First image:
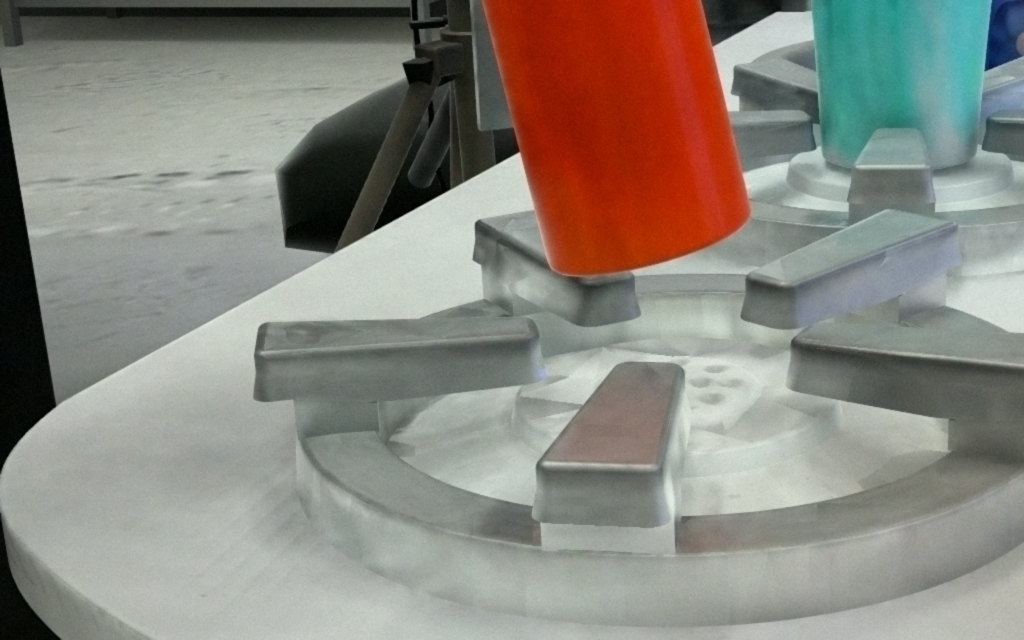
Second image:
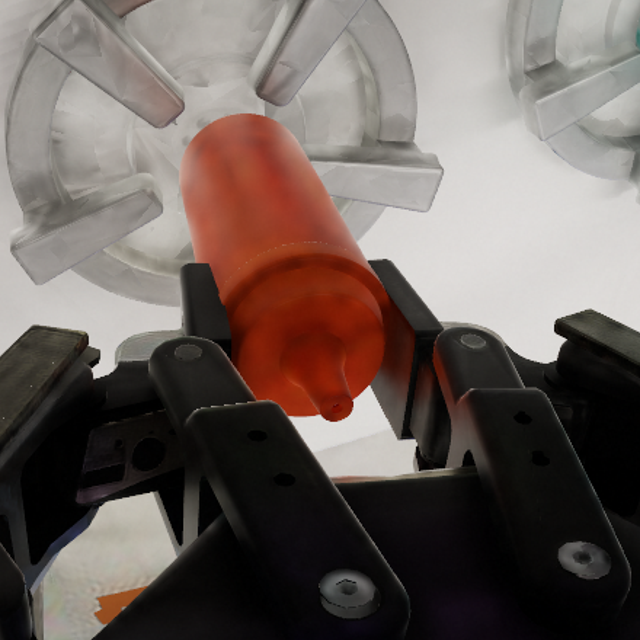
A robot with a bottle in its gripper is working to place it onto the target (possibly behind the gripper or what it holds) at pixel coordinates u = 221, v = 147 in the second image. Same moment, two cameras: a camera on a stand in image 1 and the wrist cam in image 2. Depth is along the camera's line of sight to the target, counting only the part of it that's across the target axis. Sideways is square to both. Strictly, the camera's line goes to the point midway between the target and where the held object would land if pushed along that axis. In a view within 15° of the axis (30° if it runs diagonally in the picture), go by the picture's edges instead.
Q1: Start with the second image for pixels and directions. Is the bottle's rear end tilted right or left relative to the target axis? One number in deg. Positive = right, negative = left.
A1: 0
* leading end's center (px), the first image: x=650, y=243
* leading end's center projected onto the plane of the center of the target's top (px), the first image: x=655, y=373
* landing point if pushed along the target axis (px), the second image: x=225, y=133

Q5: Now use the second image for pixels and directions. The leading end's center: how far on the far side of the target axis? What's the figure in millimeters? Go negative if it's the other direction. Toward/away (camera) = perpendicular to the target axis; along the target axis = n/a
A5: -3.9

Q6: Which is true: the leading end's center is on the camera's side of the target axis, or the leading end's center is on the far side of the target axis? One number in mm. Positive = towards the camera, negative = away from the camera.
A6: 3.9
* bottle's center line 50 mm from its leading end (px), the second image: x=272, y=246
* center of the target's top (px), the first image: x=673, y=379
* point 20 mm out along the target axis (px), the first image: x=670, y=269
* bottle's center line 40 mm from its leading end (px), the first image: x=590, y=15
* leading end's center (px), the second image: x=242, y=173

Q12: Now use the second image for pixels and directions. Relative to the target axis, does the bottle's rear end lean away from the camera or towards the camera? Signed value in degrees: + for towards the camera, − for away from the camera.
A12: 13

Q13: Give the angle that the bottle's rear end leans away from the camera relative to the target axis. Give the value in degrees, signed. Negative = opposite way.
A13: -13
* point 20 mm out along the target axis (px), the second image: x=234, y=181

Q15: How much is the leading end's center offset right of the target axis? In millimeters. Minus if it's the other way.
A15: 2.9

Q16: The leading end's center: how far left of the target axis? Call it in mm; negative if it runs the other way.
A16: -2.9
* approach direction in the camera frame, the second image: [-0.12, -0.56, 0.82]
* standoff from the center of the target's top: 23.7 mm
